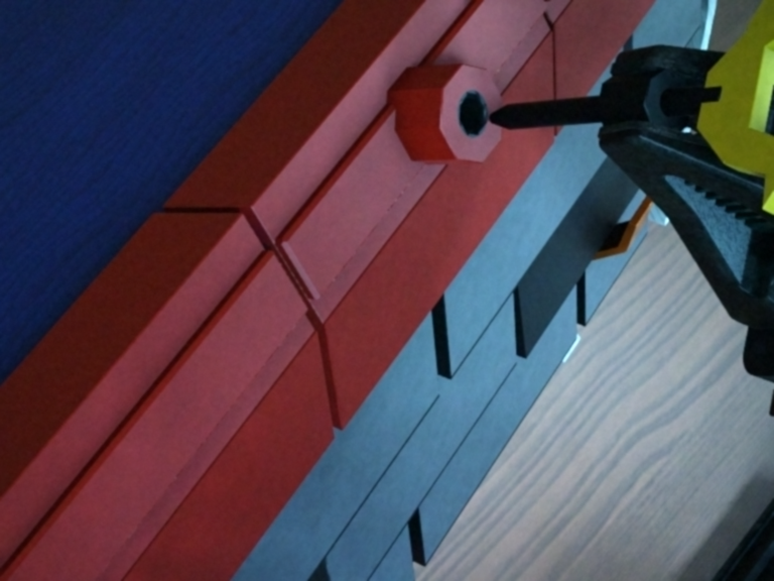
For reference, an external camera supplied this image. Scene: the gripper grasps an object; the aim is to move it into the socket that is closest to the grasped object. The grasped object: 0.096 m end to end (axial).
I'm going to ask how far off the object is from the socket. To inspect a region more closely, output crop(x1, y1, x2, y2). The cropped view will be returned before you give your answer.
crop(440, 20, 620, 200)
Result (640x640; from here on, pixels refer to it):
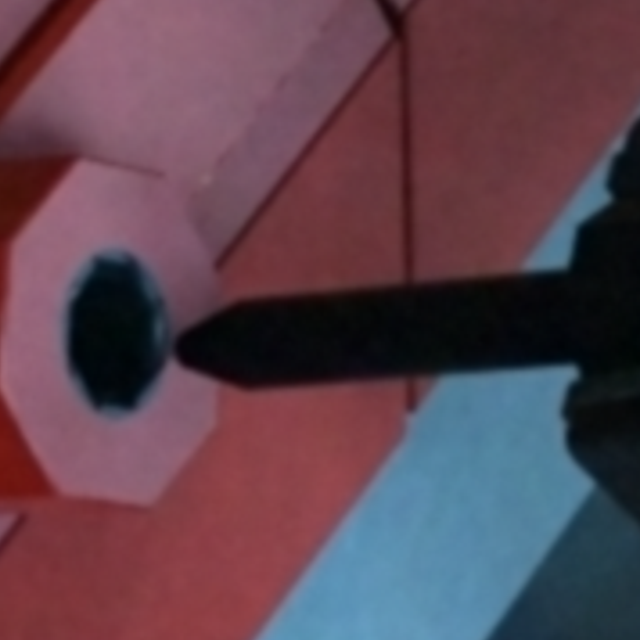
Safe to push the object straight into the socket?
Not yet. Swing the object's rear end 8° away from the camera, pivoting on its leading end. Move the object 1.2 mm up in the image and 4.3 mm towards the camera. Then slide it straight in.
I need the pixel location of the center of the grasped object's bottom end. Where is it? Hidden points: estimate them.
(185, 350)
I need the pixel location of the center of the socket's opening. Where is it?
(115, 334)
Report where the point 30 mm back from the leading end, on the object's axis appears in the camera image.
(520, 320)
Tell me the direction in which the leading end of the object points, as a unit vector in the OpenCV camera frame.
[-0.64, -0.01, 0.77]
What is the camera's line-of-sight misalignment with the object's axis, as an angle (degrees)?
43°
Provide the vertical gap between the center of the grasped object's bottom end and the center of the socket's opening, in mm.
2.3 mm
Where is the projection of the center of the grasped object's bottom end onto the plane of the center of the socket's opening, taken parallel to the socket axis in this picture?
(158, 351)
